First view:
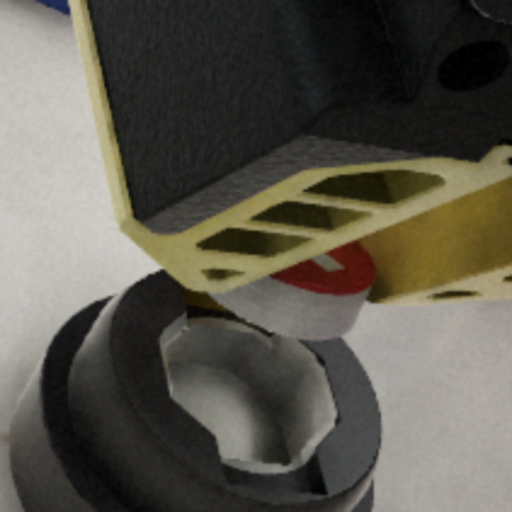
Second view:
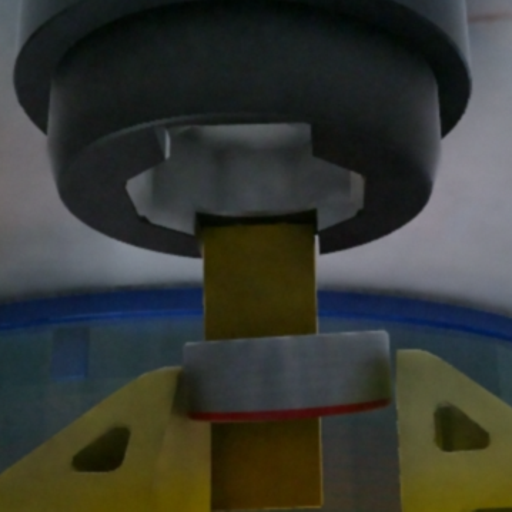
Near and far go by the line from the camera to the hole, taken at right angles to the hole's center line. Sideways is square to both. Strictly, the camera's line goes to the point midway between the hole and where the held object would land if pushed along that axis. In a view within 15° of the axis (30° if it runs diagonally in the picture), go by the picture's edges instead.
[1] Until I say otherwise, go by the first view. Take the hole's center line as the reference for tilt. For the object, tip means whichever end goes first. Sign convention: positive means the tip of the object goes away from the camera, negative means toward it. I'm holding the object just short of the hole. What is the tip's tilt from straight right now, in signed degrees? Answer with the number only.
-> -12
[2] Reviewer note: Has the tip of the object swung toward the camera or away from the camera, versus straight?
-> The tip has swung 12° toward the camera.
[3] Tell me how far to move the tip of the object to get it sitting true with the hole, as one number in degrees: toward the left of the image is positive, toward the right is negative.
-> 11°
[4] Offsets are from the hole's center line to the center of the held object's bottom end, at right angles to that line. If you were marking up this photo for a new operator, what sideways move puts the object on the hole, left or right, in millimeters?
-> Right, 5.0 mm
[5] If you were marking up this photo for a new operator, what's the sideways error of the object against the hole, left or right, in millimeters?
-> Left, 5.0 mm
